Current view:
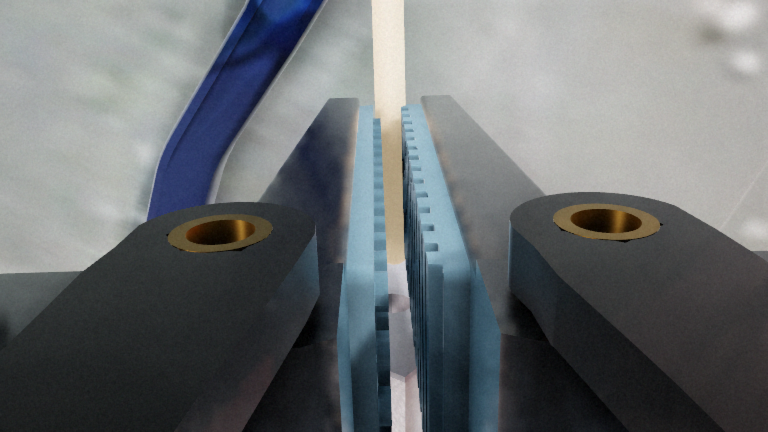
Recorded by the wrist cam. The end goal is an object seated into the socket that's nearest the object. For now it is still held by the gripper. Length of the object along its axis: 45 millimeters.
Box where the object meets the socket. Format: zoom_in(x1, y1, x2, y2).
zoom_in(260, 110, 560, 410)
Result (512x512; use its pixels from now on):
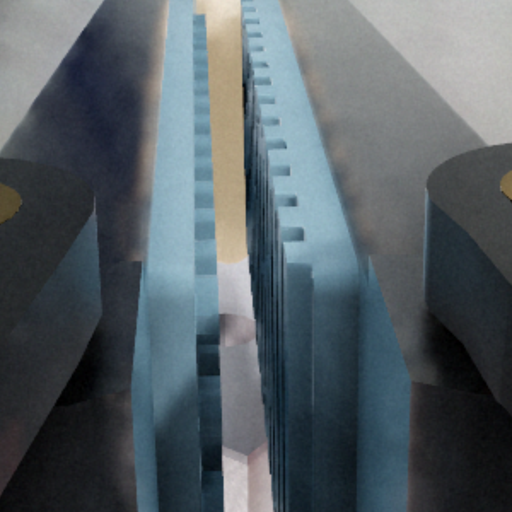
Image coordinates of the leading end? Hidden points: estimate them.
(229, 258)
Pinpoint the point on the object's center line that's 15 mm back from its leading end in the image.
(225, 99)
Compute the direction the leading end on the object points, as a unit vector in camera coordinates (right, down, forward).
[0.03, 0.95, 0.30]
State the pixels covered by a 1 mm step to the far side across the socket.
4.9
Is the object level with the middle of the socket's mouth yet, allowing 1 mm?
No
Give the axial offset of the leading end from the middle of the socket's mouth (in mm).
8.8
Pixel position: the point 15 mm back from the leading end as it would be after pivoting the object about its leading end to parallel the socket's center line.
(227, 102)
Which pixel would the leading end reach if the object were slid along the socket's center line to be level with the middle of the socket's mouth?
(229, 343)
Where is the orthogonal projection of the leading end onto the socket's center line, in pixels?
(224, 246)
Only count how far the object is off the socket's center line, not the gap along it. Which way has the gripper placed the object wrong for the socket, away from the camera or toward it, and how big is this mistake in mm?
Toward the camera, 2.7 mm.
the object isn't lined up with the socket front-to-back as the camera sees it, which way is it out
forward, toward the camera
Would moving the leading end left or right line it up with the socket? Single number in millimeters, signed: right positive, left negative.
-0.4
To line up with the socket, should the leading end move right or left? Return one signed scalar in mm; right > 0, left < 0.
-0.4
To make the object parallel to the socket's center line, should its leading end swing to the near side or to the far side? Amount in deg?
4° to the far side
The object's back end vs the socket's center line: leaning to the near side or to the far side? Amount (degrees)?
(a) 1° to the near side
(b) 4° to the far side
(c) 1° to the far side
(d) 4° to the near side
b
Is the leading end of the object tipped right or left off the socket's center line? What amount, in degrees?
1° right
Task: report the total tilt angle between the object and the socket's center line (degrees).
4
